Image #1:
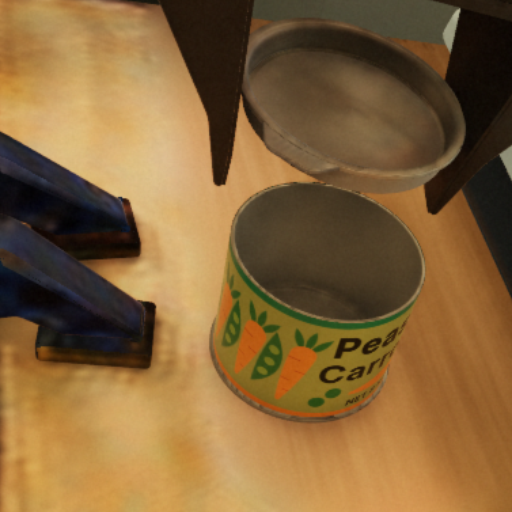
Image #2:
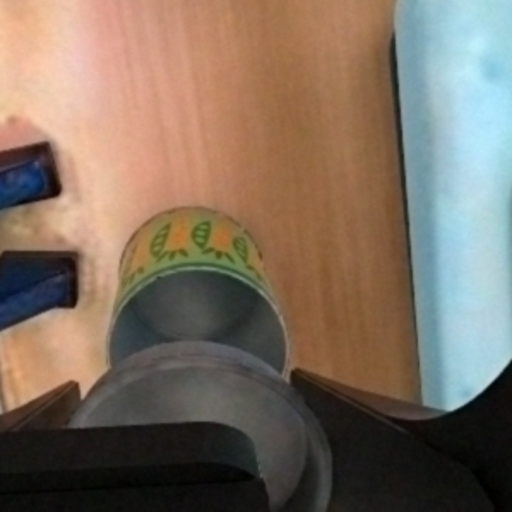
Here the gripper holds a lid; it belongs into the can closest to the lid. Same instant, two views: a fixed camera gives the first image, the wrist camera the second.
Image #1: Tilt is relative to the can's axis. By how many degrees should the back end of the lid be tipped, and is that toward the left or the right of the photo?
2°, toward the left.

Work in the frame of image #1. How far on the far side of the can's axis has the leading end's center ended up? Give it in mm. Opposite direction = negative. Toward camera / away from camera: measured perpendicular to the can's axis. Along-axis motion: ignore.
5.6

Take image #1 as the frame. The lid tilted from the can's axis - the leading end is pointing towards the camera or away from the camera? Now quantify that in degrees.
Away, 2°

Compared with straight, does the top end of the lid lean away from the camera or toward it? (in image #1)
toward
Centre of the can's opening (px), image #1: [332, 248]
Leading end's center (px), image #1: [348, 119]
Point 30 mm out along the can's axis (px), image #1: [353, 177]
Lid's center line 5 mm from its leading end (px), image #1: [352, 105]
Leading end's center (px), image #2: [190, 444]
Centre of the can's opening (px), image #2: [197, 352]
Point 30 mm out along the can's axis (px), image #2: [203, 422]
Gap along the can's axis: 44.9 mm
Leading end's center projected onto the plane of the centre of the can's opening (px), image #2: [185, 334]
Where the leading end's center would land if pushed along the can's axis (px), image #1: [318, 231]
